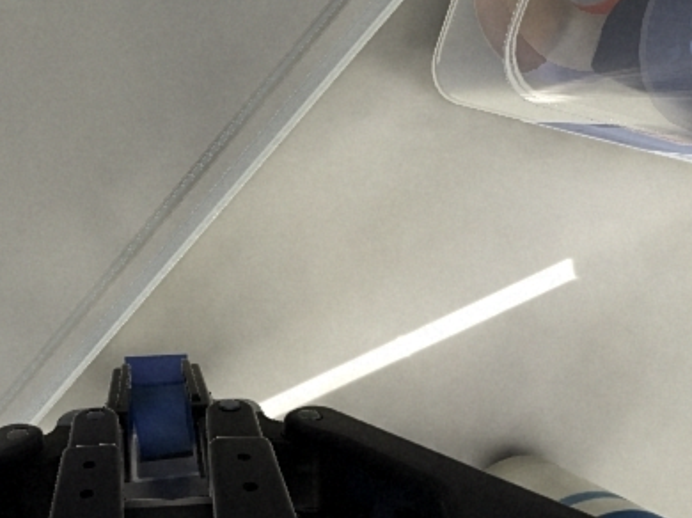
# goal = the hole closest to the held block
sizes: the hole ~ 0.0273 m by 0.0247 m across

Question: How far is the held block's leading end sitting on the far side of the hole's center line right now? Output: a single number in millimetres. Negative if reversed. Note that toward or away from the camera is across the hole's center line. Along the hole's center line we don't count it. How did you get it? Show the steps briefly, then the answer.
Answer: Leading end at [166, 437], hole at [169, 452]
Gap along the axis ≈ 2.9 mm
Pushed straight in, it lands at [167, 444]
Its miss has a component of 7.6 px away from the camera
Scale that way ≈ 1.51 px/mm
Offset = 7.6 / 1.51 = 5.0 mm
So: +5.0
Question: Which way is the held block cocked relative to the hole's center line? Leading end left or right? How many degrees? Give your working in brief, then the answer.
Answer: Leading end at [166, 437]
30 mm back along its center line: [156, 363]
If it were straight, that would be at [158, 363]
The difference has a component of 1.4 px left
At about 2.83 px/mm, that's 1.4 / 2.83 = 0.5 mm
Its back end leans asin(0.5 / 30) = 1° that way, so its leading end points right
So: 1 degree right
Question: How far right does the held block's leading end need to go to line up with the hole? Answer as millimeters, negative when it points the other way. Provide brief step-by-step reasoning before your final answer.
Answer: Leading end at [166, 437], hole at [169, 452]
Gap along the axis ≈ 2.9 mm
Pushed straight in, it lands at [167, 444]
Its miss has a component of 1.7 px left
Scale that way ≈ 2.71 px/mm
Offset = 1.7 / 2.71 = 0.6 mm
So: +0.6
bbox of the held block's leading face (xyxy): [137, 418, 198, 460]
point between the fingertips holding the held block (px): [158, 389]
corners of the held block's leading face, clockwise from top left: [137, 425], [188, 418], [198, 452], [141, 460]
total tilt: 1 degree
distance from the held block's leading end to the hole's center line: 5.1 mm
